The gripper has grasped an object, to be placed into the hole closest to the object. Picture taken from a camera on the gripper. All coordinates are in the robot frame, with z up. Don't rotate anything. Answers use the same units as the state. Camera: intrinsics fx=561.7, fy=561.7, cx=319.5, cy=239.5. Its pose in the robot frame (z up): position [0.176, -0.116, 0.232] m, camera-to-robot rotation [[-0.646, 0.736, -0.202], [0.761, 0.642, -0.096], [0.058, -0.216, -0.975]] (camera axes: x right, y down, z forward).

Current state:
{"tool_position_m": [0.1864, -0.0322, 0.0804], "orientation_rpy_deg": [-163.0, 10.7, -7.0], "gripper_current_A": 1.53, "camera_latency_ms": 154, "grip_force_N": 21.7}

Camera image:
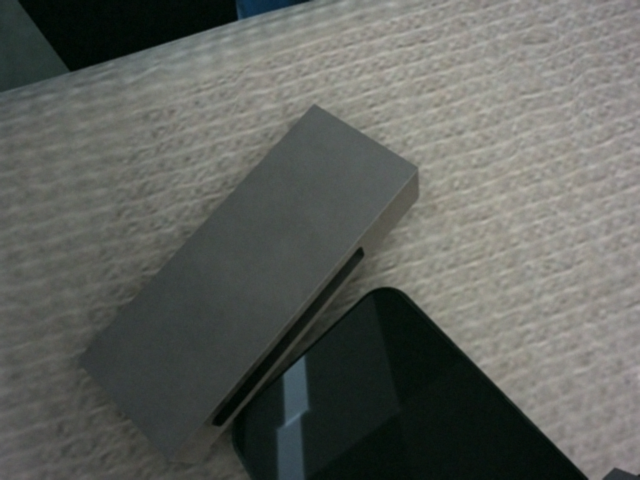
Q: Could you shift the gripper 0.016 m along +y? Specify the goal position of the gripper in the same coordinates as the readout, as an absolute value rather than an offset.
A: [0.1864, -0.0162, 0.0804]
